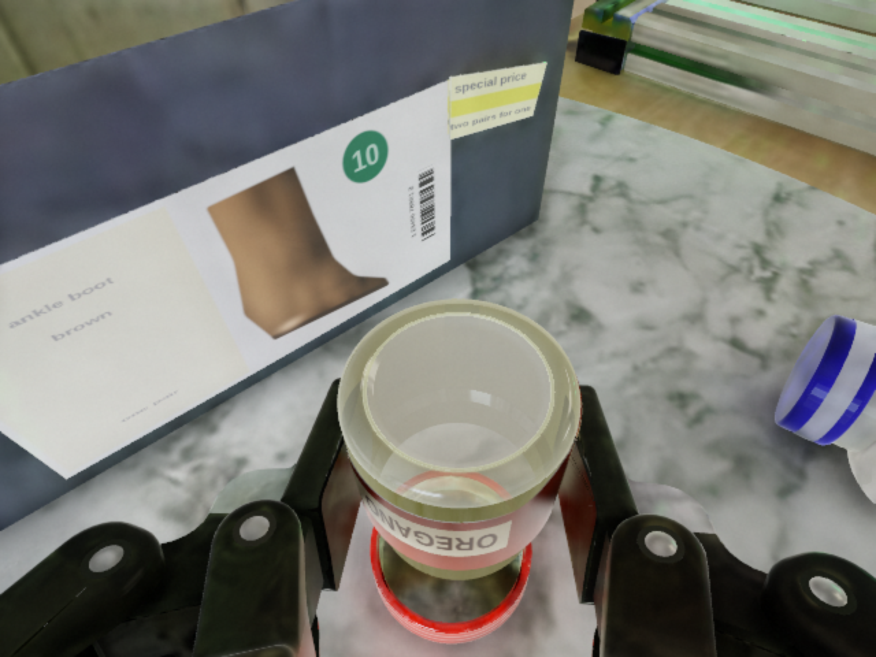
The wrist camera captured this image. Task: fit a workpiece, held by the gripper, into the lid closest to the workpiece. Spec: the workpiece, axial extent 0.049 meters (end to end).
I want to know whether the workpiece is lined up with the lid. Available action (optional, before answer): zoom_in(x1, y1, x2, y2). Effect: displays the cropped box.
zoom_in(260, 197, 720, 657)
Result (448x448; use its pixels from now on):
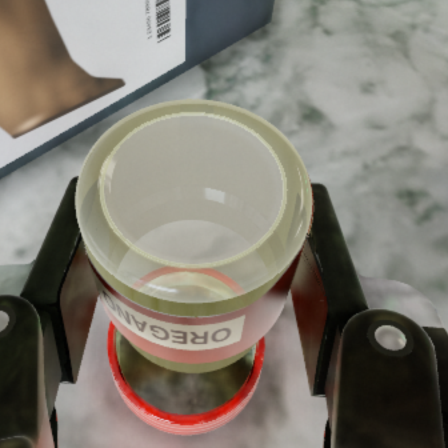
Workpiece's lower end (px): (192, 289)
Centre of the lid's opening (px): (185, 335)
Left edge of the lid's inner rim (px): (112, 335)
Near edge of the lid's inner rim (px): (185, 417)
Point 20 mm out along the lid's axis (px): (185, 308)
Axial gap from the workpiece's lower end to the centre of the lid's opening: 20.7 mm
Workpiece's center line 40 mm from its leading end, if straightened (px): (193, 205)
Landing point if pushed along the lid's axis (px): (192, 319)
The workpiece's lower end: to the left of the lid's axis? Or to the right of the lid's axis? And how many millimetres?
Right, 1.8 mm
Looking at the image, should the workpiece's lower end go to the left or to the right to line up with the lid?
Left
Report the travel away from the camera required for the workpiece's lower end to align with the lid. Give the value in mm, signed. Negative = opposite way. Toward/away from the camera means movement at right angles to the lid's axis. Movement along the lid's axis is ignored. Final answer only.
-4.7
